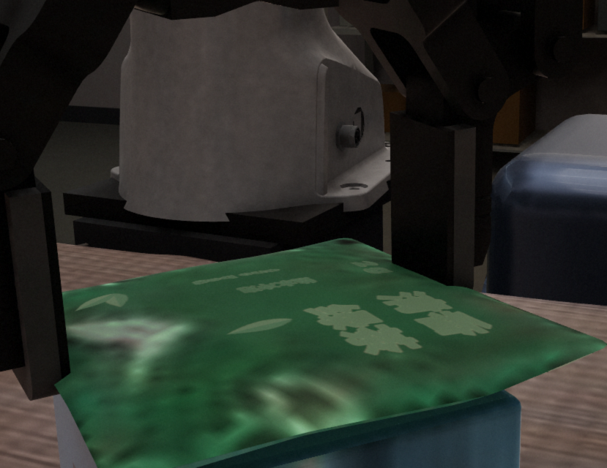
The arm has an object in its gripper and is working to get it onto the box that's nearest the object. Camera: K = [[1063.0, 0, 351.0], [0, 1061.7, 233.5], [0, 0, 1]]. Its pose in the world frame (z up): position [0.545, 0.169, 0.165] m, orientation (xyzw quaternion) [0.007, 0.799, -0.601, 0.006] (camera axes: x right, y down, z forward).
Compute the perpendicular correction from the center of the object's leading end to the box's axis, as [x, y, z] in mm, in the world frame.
[2.7, -4.2, 0.0]
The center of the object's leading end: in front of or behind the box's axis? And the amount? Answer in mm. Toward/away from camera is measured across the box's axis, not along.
in front, 4 mm
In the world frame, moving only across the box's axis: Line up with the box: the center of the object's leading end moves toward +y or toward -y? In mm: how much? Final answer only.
-y, 4 mm
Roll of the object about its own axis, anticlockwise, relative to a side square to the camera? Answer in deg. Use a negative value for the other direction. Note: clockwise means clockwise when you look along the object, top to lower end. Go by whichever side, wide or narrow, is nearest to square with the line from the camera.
21
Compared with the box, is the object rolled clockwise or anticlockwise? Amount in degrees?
0°
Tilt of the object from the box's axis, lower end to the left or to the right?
right
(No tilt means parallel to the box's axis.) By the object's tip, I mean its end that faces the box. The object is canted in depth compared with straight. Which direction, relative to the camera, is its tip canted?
Toward the camera
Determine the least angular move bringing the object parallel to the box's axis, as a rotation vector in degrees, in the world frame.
[-2, -2, 0]
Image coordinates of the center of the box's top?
(262, 358)
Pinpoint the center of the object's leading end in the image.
(273, 341)
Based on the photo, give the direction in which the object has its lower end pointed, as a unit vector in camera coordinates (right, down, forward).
[0.05, 0.97, 0.25]
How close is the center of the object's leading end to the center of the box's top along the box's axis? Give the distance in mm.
5 mm
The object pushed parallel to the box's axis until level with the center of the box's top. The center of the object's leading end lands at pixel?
(274, 366)
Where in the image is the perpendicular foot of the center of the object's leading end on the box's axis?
(261, 333)
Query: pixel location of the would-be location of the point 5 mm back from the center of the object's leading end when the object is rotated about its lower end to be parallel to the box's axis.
(272, 316)
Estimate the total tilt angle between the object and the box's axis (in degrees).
3°
